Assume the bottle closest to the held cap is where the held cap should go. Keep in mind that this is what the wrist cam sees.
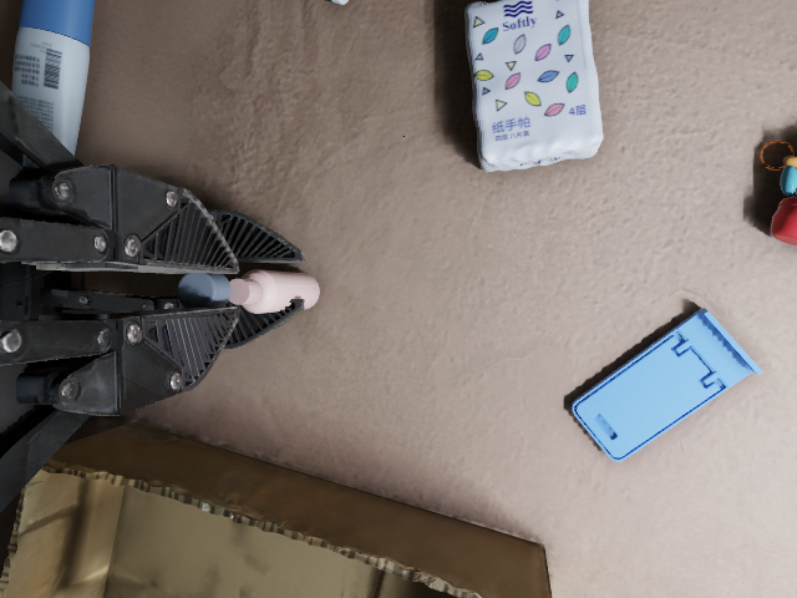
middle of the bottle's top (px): [237, 291]
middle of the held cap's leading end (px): [213, 290]
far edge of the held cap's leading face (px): [195, 290]
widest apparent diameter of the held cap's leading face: 38 px
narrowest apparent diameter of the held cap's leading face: 37 px
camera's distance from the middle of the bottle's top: 23.1 cm
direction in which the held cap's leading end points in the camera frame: [0.08, -0.02, 1.00]
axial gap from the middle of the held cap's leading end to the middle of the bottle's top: 21.7 mm
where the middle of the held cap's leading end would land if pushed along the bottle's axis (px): [242, 290]

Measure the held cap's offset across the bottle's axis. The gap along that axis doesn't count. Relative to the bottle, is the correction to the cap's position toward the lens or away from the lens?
Away from the lens

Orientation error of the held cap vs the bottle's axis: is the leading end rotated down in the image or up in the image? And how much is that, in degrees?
0°

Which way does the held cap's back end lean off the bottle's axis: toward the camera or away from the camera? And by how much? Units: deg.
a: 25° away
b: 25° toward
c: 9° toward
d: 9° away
c

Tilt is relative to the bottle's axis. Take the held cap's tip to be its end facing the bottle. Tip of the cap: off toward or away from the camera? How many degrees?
Away, 9°
